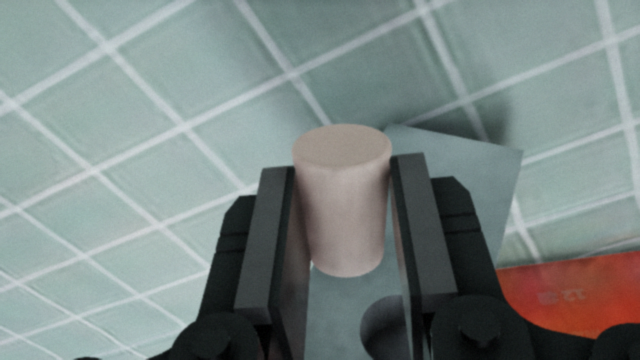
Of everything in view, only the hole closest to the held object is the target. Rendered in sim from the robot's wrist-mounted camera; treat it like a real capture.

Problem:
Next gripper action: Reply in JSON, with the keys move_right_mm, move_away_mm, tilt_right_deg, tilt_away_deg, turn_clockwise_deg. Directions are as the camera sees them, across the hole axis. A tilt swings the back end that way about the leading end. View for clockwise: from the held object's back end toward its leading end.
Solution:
{"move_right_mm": 12.7, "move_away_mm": -0.5, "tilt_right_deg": 0, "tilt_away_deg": -14, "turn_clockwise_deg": 0}
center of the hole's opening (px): (401,330)
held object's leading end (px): (346,254)
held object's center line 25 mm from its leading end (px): (341,153)
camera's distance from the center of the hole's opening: 14.5 cm
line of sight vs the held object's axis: 51°
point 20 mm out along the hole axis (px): (404,286)
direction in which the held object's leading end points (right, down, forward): [0.06, 0.86, 0.51]

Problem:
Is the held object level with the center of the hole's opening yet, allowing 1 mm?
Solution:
no
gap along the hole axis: 32 mm
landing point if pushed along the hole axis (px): (351,327)
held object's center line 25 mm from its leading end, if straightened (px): (340,172)
